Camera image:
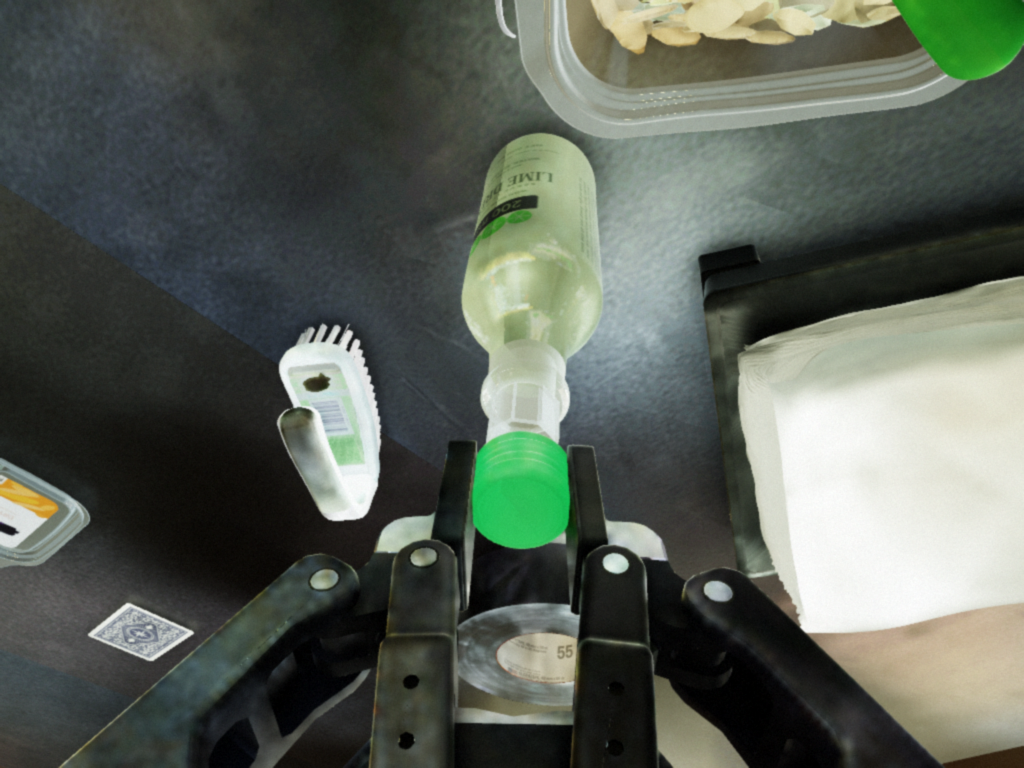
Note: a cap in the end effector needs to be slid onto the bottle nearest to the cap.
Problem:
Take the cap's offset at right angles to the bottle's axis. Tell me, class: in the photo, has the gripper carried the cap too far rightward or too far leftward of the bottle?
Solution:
It has carried it too far rightward.

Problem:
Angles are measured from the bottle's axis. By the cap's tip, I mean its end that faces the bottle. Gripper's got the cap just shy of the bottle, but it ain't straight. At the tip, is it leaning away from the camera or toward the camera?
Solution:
Away

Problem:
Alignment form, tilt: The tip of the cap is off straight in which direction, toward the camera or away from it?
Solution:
The tip is off straight by 11° away from the camera.

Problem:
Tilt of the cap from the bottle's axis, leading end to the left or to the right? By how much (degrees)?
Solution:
0 degrees

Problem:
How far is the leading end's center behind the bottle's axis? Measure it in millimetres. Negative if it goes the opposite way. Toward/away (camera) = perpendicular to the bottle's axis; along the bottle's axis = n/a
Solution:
3.5

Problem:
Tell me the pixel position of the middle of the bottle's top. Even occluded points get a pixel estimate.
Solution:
(521, 444)

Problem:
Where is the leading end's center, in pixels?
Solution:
(522, 467)

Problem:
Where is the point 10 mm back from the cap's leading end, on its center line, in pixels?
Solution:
(521, 491)

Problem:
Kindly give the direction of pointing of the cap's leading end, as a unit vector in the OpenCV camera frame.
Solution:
[0.05, -0.50, 0.86]

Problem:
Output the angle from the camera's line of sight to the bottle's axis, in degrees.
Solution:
46

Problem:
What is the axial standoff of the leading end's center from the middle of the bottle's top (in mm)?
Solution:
4.9

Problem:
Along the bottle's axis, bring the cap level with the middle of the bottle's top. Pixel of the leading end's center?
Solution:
(523, 453)
